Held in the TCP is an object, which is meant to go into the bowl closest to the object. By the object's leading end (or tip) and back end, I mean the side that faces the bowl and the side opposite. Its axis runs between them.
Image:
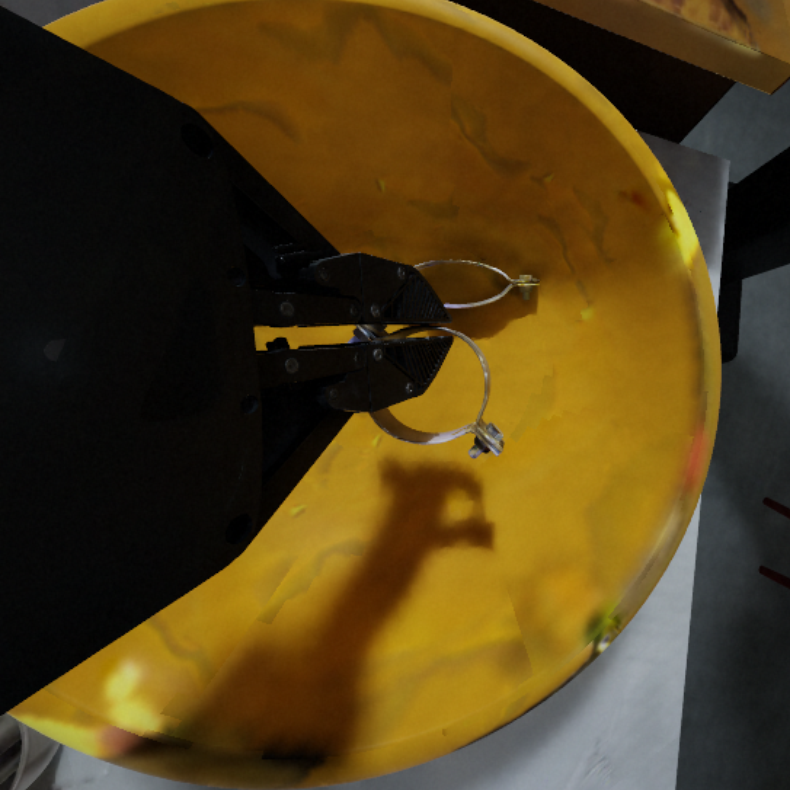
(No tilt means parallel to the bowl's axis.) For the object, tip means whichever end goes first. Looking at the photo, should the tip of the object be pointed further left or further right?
It should be pointed further left.

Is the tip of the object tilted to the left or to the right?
The tip is tilted to the right.

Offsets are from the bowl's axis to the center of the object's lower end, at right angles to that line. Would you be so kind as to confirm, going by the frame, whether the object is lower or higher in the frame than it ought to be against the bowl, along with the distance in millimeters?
Lower, 13.2 mm

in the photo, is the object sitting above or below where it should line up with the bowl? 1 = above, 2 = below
2

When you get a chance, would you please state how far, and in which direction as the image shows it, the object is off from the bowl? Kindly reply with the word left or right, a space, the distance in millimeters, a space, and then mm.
right 21.0 mm

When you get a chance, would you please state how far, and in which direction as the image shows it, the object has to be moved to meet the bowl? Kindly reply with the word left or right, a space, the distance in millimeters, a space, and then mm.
left 21.0 mm

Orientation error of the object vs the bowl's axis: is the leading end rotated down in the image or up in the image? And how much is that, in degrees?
3 deg up
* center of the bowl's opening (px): (398, 358)
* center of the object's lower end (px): (435, 381)
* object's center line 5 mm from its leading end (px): (433, 382)
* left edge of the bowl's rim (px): (1, 355)
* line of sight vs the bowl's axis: 10 deg
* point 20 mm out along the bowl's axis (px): (390, 357)

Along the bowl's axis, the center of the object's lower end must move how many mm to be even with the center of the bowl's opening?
Unclear when looking along the axis: probably 0 to 14 mm. A look from the side would settle it.
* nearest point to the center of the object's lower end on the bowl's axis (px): (396, 358)
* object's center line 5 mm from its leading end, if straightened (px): (435, 381)
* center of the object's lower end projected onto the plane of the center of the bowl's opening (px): (436, 381)
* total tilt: 9 deg
